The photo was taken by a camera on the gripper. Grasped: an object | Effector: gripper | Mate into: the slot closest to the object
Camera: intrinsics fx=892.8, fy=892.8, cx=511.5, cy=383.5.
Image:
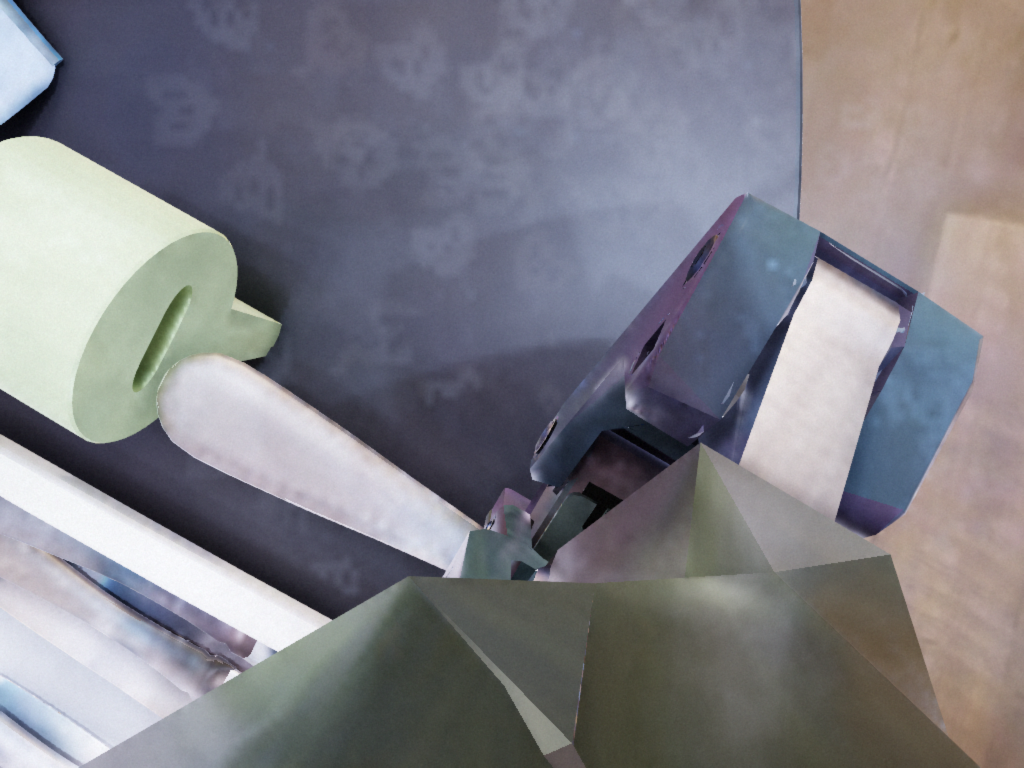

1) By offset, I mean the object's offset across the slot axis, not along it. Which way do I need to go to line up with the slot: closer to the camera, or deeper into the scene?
Closer to the camera.

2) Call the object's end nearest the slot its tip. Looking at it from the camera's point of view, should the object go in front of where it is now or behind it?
front

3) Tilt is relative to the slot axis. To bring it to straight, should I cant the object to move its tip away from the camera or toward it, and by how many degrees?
Tip away from the camera, 9°

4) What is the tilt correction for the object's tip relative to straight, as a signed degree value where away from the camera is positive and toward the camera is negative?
+9°

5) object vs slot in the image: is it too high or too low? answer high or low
low

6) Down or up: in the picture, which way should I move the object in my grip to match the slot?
up

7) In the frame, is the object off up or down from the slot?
down
